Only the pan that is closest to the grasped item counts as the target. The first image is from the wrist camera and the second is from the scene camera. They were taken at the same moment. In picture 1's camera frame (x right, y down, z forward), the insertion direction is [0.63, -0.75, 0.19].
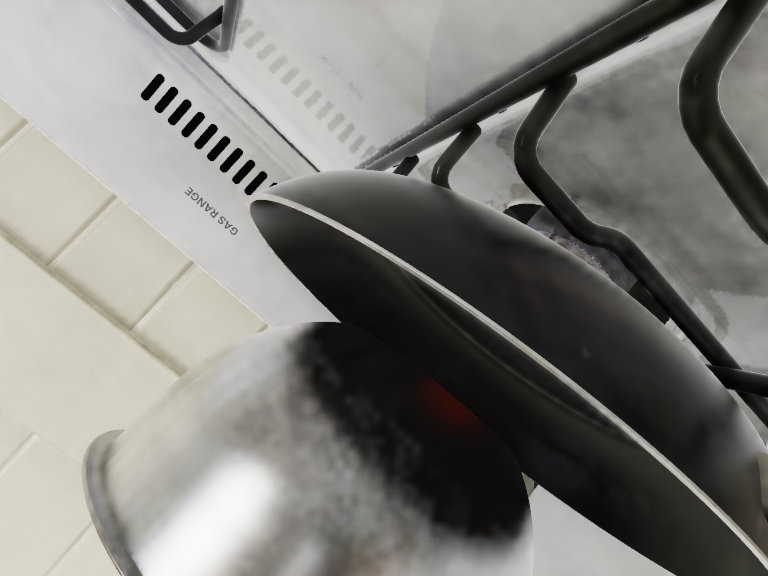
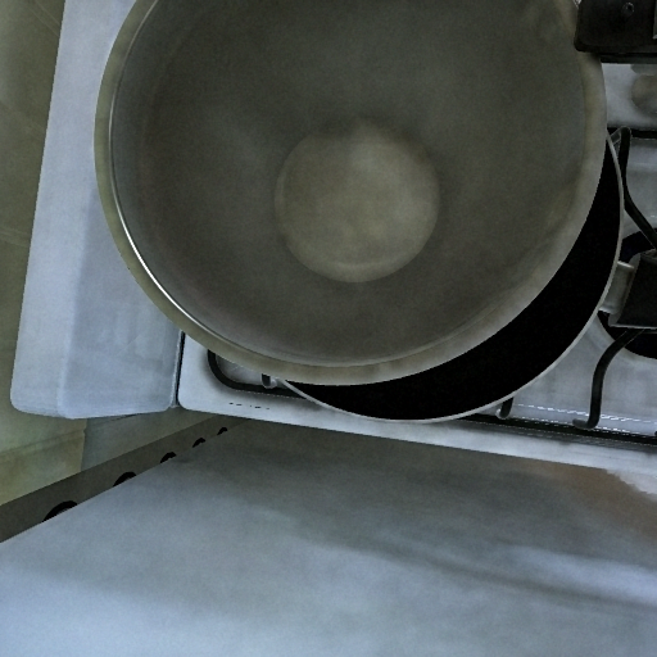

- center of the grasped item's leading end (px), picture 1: [430, 390]
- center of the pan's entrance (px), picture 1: [469, 400]
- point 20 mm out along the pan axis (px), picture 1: [443, 435]
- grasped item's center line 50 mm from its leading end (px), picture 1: [367, 469]
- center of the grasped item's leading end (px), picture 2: [355, 200]
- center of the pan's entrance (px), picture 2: [403, 213]
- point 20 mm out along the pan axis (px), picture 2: [404, 205]
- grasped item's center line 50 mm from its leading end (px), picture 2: [348, 175]
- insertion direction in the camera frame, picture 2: [0.11, 0.03, 0.99]
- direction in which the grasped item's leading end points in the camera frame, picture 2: [0.13, 0.03, 0.99]
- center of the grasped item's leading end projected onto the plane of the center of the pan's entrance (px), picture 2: [356, 202]
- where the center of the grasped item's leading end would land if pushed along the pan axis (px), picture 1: [436, 382]
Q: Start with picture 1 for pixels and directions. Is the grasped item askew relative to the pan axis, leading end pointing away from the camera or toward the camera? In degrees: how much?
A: toward, 1 degree
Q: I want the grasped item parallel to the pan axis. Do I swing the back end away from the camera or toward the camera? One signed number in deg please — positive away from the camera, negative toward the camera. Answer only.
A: -1
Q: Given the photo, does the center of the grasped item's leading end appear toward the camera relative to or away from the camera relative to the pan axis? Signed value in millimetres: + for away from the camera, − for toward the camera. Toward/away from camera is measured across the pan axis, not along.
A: 25.2
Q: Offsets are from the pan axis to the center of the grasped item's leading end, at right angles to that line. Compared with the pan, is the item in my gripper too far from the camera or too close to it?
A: It's too far from the camera.
